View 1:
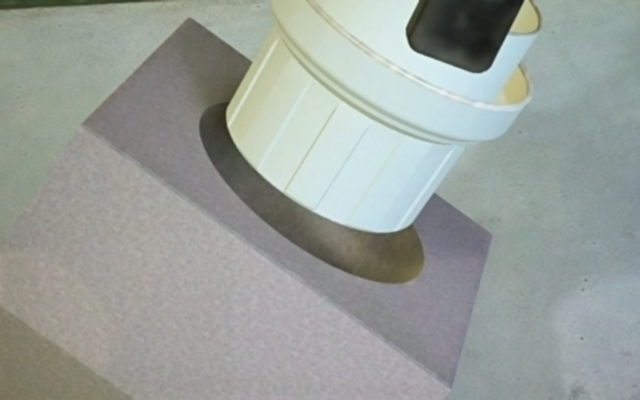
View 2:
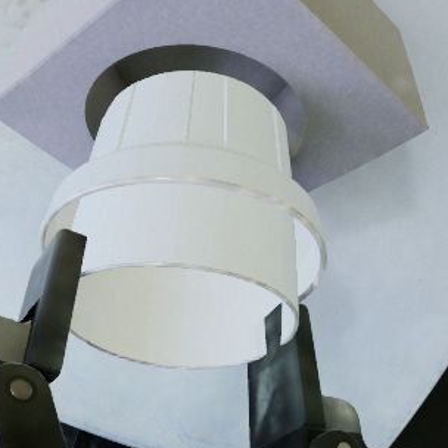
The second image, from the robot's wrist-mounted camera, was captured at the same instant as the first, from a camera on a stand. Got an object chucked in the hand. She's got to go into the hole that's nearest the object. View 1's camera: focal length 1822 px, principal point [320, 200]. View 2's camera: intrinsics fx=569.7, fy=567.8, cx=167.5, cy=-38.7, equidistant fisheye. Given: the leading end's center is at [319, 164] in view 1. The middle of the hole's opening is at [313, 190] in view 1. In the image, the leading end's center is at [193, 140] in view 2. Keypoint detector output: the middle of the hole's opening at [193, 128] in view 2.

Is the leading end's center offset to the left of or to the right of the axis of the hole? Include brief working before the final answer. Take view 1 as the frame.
Leading end at [319, 164], hole at [313, 190]
Gap along the axis ≈ 7.8 mm
Pushed straight in, it lands at [303, 186]
Its miss has a component of 10.3 px left
Scale that way ≈ 3.71 px/mm
Offset = 10.3 / 3.71 = 2.8 mm
So: Left
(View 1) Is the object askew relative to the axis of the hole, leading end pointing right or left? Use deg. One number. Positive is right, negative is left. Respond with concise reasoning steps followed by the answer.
Leading end at [319, 164]
30 mm back along its center line: [376, 75]
If it were straight, that would be at [383, 78]
The difference has a component of 7.9 px left
At about 3.84 px/mm, that's 7.9 / 3.84 = 2.1 mm
Its tail end leans asin(2.1 / 30) = 4° that way, so its leading end points right
So: 4
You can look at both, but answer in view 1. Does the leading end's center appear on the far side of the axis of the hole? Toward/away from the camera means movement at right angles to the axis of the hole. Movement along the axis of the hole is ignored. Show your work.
View 1: leading end at [319, 164], hole at [313, 190]
View 2: leading end at [193, 140], hole at [193, 128]
Let g be the gap along the axis, d the offset away from view 1's camera, and s the offset to the right in view 1
s ≈ -2.8 mm
In view 1 it looks 6.4 mm out along the axis: 0.92 g + 0.38 d = 6.4
In view 2 it looks 0.3 mm across the axis (right is positive): 0.72 d - 0.69 s = 0.3
Solving: g = 7.9 mm, d = -2.3 mm
So: No
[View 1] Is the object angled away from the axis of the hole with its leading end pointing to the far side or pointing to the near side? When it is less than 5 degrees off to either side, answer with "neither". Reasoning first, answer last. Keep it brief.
Leading end at [319, 164]
30 mm back along its center line: [376, 75]
If it were straight, that would be at [383, 78]
The difference has a component of 1.5 px to the near side
At about 1.22 px/mm, that's 1.5 / 1.22 = 1.2 mm
Its tail end leans asin(1.2 / 30) = 2° that way, so its leading end points to the far side
So: neither
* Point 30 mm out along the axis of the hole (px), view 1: [376, 105]
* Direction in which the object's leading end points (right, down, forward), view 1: [-0.49, 0.76, 0.42]
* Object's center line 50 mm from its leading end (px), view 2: [179, 275]
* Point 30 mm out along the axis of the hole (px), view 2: [184, 203]
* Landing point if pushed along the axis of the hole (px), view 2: [195, 121]
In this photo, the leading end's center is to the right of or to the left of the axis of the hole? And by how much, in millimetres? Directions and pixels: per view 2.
Right, 0.3 mm
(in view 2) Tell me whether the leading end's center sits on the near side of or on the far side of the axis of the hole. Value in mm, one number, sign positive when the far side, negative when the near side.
-3.5
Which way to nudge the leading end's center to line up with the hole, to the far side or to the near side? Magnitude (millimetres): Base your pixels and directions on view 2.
Far side, 3.5 mm
